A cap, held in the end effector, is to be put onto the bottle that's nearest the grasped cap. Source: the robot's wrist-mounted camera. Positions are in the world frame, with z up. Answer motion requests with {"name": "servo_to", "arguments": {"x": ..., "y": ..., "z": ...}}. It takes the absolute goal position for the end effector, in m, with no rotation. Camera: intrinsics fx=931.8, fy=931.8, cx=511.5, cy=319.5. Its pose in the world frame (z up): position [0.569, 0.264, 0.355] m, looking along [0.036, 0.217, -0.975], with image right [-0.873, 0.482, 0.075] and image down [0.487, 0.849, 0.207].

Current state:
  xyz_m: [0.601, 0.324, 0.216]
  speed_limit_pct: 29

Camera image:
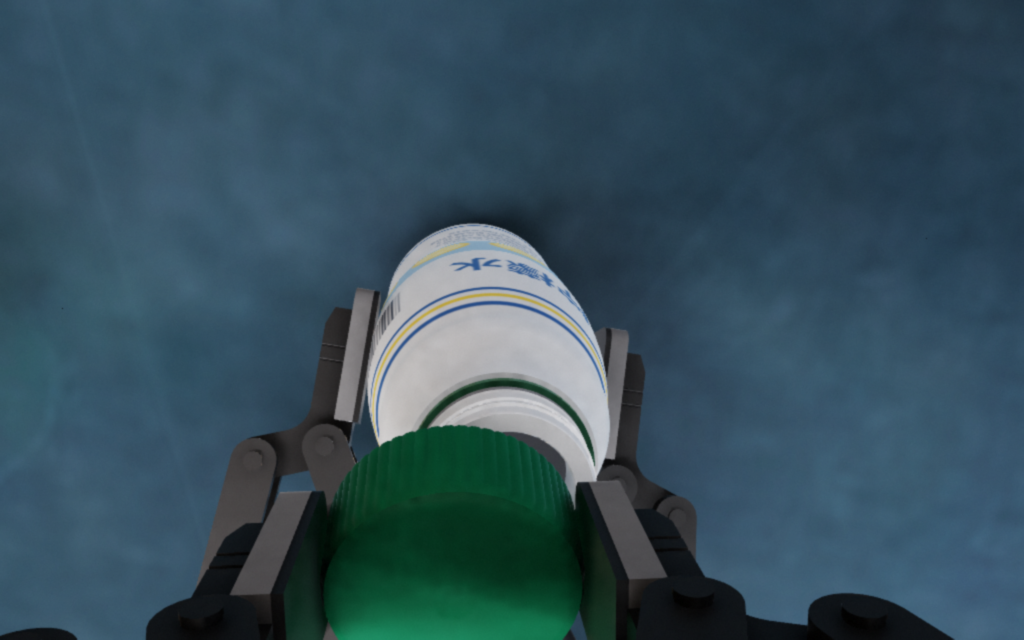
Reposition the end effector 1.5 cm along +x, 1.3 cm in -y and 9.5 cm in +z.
{"name": "servo_to", "arguments": {"x": 0.616, "y": 0.311, "z": 0.311}}
